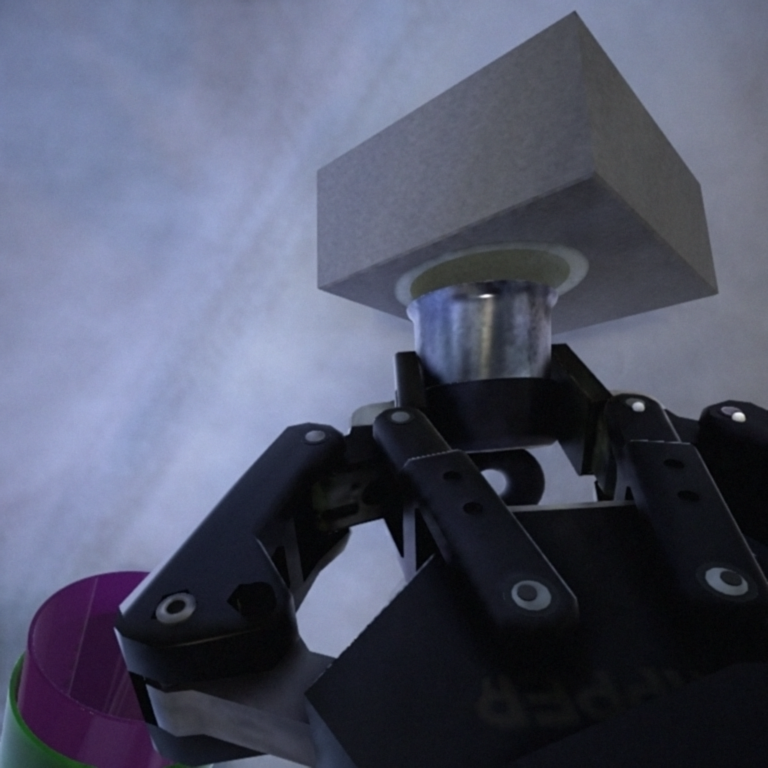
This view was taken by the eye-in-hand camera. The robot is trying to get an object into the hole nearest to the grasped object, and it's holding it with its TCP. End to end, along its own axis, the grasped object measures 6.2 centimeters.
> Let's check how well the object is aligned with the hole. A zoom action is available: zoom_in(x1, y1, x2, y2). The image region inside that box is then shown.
zoom_in(310, 150, 720, 560)
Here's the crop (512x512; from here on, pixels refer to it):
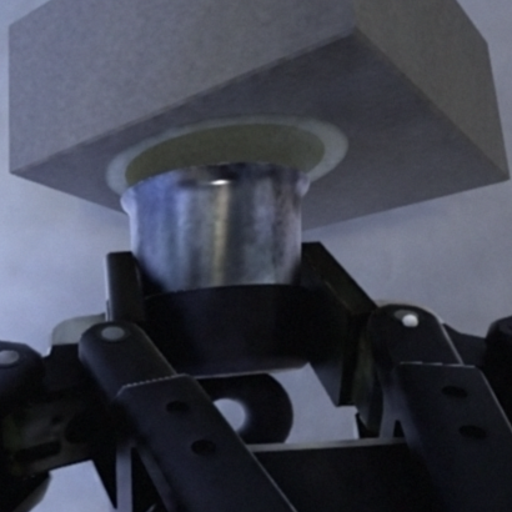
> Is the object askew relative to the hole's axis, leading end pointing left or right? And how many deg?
right, 1°
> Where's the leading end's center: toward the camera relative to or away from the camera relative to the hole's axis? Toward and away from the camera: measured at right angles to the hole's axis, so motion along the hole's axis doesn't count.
away
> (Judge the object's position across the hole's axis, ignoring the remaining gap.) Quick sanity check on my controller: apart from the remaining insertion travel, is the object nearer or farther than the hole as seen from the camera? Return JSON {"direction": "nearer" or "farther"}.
{"direction": "farther"}
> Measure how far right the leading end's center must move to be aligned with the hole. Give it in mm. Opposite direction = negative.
2.5
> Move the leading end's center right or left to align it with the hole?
right
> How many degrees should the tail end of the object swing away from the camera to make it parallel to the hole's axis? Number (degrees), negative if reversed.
-3
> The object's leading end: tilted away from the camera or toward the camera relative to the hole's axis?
toward
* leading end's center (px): (212, 193)
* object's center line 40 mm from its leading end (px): (223, 368)
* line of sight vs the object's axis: 73°
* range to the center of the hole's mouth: 16.6 cm
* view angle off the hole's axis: 68°
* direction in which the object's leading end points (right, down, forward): [-0.03, -0.98, 0.17]
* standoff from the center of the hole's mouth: 3.5 mm
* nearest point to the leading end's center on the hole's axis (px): (223, 182)
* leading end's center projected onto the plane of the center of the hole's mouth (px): (211, 178)
